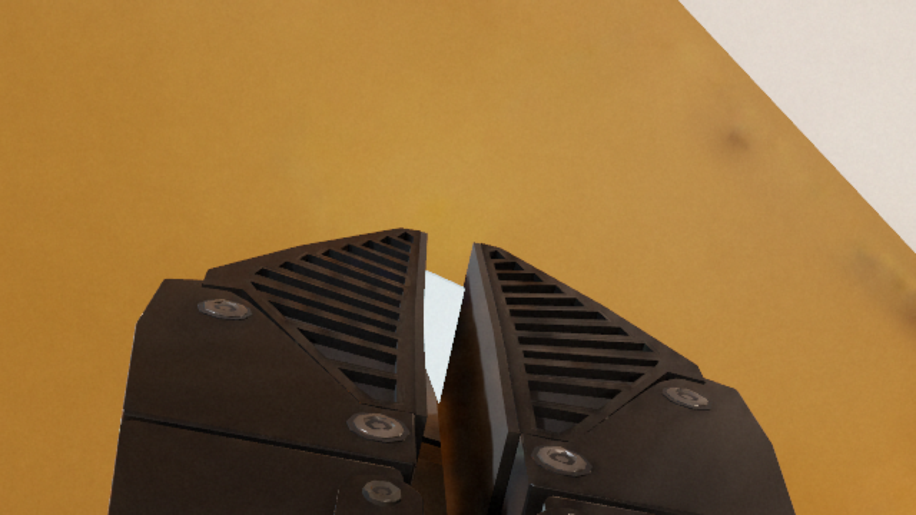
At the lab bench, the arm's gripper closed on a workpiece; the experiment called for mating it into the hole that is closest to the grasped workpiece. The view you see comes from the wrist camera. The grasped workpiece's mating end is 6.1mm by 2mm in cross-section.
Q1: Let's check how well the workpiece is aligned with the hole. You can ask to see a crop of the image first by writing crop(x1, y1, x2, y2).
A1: crop(260, 160, 590, 490)
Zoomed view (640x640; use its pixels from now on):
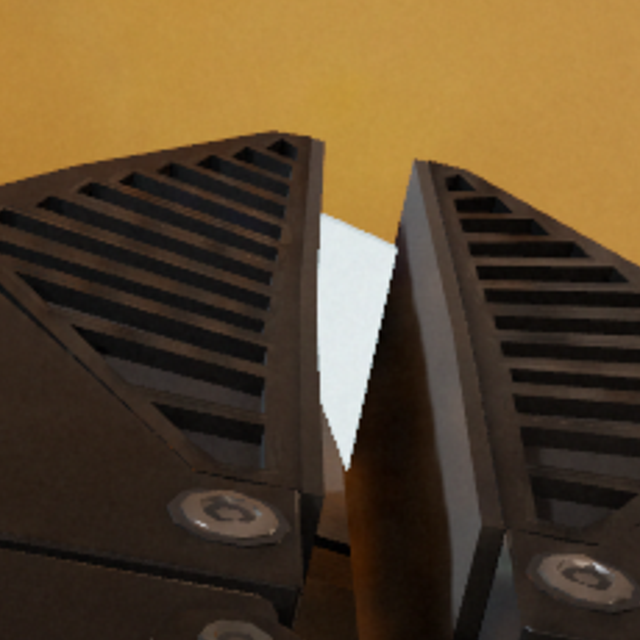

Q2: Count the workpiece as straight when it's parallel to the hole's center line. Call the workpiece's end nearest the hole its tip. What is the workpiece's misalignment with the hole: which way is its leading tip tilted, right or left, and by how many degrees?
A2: Right, 23 degrees

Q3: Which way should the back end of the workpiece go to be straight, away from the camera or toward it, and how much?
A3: Away from the camera, 4 degrees.

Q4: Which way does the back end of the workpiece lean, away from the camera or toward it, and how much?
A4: Toward the camera, 4 degrees.
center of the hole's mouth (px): (327, 544)
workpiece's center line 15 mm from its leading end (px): (336, 303)
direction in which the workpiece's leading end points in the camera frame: [0.09, 0.97, 0.22]

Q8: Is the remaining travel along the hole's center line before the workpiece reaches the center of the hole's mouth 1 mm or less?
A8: no
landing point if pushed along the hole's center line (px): (330, 545)
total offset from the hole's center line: 0 mm
